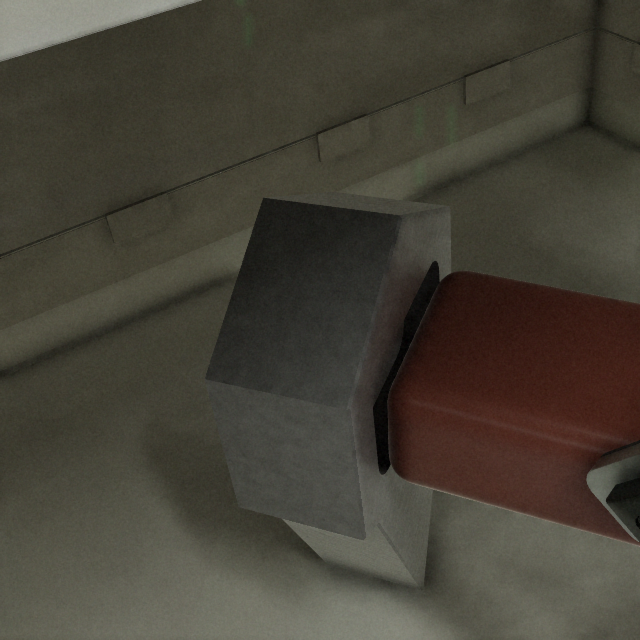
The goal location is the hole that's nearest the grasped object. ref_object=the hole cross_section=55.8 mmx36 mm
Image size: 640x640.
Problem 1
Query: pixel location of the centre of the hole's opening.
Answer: (410, 364)

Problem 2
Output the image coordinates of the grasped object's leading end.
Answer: (413, 367)

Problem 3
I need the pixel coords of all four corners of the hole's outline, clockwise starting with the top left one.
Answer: (438, 248), (441, 346), (380, 487), (370, 388)

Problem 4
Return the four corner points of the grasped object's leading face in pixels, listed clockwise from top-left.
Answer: (439, 270), (437, 345), (384, 469), (382, 394)

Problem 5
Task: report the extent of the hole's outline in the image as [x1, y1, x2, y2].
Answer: [370, 248, 441, 487]

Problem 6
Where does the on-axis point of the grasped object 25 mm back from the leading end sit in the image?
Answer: (507, 389)

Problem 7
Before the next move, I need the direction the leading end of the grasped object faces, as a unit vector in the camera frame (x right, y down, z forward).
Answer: [-0.93, -0.20, 0.32]

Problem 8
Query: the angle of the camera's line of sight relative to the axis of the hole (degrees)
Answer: 76

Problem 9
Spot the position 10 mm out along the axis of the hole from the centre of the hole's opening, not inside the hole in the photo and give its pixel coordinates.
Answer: (447, 371)

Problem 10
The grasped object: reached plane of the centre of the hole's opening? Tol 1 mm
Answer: yes

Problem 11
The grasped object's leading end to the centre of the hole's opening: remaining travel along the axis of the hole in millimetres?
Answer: 1 mm

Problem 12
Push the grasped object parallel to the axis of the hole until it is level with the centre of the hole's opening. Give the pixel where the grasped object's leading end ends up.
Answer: (410, 366)

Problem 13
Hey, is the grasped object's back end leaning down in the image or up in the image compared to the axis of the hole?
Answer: down

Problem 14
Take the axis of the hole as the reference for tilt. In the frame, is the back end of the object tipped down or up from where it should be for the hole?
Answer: down

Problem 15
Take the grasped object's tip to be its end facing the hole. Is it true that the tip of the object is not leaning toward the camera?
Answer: No

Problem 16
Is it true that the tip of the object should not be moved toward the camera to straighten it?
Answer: Yes

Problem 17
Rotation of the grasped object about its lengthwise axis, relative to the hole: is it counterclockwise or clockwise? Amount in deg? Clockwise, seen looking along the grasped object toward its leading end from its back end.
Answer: 1° counterclockwise

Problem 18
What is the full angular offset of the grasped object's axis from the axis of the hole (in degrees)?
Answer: 3
